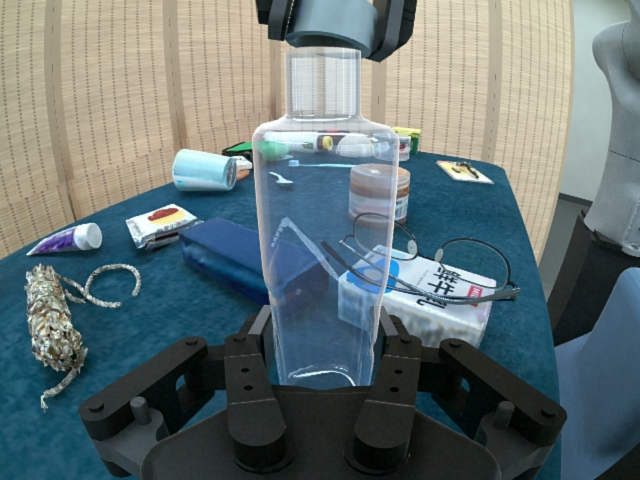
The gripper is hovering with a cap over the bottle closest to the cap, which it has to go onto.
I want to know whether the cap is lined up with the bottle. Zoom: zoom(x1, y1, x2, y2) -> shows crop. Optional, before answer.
zoom(230, 0, 400, 170)
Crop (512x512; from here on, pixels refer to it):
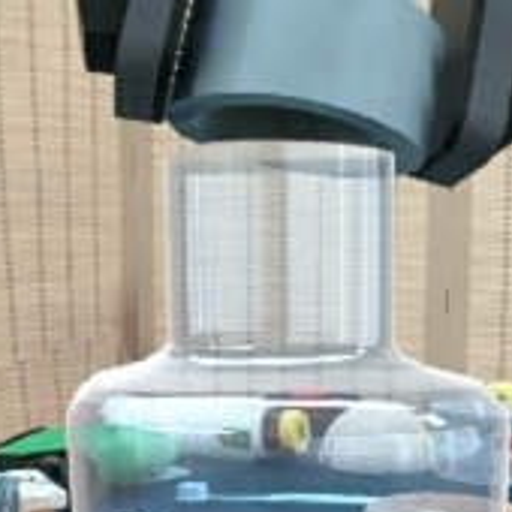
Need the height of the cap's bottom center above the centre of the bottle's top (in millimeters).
5
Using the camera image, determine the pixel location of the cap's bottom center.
(294, 139)
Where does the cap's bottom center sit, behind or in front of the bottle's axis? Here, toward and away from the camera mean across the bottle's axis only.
Behind
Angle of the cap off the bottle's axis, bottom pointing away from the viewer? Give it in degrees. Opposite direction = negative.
-7
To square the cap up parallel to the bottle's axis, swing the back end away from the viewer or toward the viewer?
Toward
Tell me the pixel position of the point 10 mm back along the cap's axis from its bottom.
(308, 72)
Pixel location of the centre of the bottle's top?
(275, 158)
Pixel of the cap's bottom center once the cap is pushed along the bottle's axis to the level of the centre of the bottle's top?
(294, 174)
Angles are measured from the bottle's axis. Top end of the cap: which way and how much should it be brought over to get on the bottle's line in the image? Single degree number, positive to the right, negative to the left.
-11°
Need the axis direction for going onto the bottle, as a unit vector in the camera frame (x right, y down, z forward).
[0.01, 0.89, 0.45]
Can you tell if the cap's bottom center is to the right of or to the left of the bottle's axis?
Right
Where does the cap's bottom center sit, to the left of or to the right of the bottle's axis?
Right
